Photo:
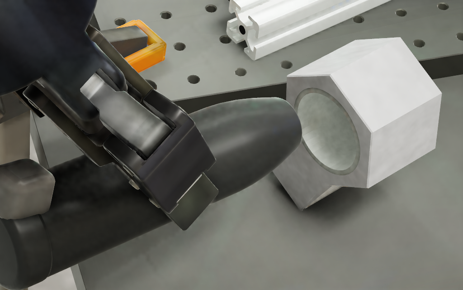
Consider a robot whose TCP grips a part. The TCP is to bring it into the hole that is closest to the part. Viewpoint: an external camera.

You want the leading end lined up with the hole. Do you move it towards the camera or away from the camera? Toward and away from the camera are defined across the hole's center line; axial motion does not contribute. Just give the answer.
Away
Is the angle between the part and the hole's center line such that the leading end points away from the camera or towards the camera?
Away
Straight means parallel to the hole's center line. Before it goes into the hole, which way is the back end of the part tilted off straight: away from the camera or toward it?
The back end is tilted 4° toward the camera.
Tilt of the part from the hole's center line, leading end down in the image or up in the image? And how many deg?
5 degrees down
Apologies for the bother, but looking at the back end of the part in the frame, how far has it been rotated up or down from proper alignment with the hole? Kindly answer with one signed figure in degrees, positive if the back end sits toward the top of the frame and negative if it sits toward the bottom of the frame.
+5°
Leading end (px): [285, 123]
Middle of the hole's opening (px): [326, 131]
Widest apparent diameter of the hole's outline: 84 px
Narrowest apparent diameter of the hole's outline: 48 px
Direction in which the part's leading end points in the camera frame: [0.76, -0.32, 0.56]
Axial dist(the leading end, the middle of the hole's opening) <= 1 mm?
No
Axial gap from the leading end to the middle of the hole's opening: 23.4 mm
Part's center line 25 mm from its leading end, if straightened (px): [242, 146]
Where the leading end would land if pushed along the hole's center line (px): [323, 102]
